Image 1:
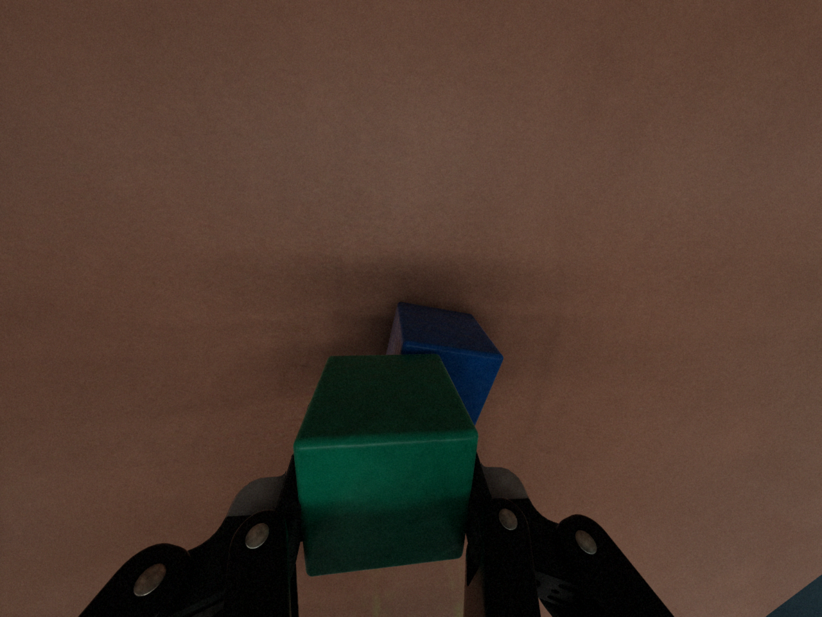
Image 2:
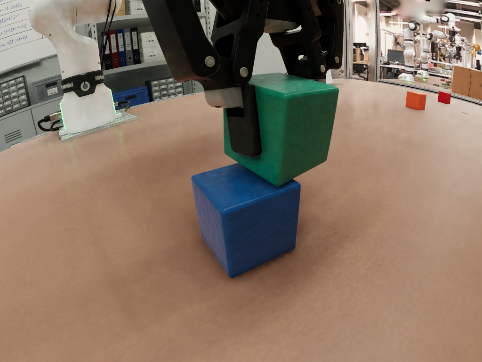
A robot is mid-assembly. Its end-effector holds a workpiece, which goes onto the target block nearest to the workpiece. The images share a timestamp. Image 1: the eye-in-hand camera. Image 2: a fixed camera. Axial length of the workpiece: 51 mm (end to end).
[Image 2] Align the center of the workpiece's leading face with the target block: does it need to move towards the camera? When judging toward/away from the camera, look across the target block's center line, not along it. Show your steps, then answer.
Image 2: leading end at (275, 157), target block at (242, 178)
Image 1: leading end at (384, 401), target block at (442, 391)
Let g be the gap along the axis, d the offset away from image 2's camera, and s the offset to the right in image 2
s ≈ 20.6 mm
In image 2 it looks 12.2 mm out along the axis: 0.89 g + 0.45 d - 0.04 s = 12.2
In image 1 it looks -27.6 mm across the axis (right is positive): -0.88 d - 0.48 s = -27.6
Solving: g = 4.5 mm, d = 20.1 mm
Final answer: Yes
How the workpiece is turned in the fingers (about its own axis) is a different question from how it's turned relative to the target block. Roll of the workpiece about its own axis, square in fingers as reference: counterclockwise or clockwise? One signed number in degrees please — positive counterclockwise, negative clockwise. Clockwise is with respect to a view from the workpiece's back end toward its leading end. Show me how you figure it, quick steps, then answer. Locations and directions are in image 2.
Across its leading end, its midline runs from (250, 144) to (305, 174)
Square in the fingers, that would run from (252, 144) to (303, 174)
So it's rolled about 3° counterclockwise
Final answer: 3
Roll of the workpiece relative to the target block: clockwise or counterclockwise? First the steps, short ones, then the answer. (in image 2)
Across its leading end, its midline runs from (250, 144) to (305, 174)
Matched to the target block, that would run from (255, 143) to (300, 176)
So it's rolled about 10° counterclockwise
Final answer: Counterclockwise
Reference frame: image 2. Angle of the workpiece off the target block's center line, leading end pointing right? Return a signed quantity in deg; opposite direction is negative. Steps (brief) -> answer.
Leading end at (275, 157)
50 mm back along its center line: (281, 81)
If it were straight, that would be at (274, 80)
The difference has a component of 6.5 px right
At about 1.71 px/mm, that's 6.5 / 1.71 = 3.8 mm
Its back end leans asin(3.8 / 50) = 4° that way, so its leading end points left
Final answer: -4
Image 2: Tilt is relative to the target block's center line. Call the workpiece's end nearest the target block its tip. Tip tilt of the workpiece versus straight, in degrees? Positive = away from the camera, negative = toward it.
+6°
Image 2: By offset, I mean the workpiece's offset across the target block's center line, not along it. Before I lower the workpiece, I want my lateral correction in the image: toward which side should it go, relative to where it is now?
The left.
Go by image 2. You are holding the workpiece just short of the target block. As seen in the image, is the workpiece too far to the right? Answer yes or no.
Yes
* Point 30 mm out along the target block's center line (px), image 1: (459, 444)
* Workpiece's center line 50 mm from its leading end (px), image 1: (388, 508)
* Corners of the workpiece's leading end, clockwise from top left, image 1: (327, 354), (439, 352), (432, 441), (332, 447)
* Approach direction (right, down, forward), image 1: [-0.10, -0.40, 0.91]
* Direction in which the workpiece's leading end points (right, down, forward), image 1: [-0.12, -0.28, 0.95]
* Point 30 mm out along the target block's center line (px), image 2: (240, 129)
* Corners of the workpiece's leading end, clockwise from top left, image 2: (223, 154), (274, 136), (327, 162), (276, 188)
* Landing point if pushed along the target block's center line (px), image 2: (275, 163)
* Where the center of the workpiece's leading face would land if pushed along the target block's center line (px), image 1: (384, 395)
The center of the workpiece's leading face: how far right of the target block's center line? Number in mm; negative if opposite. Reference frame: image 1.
-28.6
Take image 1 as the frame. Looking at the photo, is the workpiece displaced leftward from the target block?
Yes
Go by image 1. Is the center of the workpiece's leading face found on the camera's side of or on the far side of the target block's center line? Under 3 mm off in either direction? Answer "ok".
Camera's side
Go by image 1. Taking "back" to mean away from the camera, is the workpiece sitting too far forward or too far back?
too far forward
